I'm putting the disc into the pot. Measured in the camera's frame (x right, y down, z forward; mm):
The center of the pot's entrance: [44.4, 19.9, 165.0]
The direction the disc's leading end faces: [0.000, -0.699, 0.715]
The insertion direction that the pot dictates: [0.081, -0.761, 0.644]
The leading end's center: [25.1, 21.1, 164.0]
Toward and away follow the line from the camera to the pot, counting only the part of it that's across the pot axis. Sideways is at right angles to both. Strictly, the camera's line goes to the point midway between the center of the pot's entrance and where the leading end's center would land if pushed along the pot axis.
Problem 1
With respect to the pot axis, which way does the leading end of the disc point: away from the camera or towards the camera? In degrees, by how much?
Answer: Away, 4°
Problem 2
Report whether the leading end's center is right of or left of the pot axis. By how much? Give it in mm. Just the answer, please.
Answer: Left, 18.8 mm
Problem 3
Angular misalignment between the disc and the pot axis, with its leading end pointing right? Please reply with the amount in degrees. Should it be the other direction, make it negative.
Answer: -6
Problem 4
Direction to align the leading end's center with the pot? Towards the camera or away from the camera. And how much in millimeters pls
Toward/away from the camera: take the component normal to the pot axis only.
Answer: Away, 3.7 mm
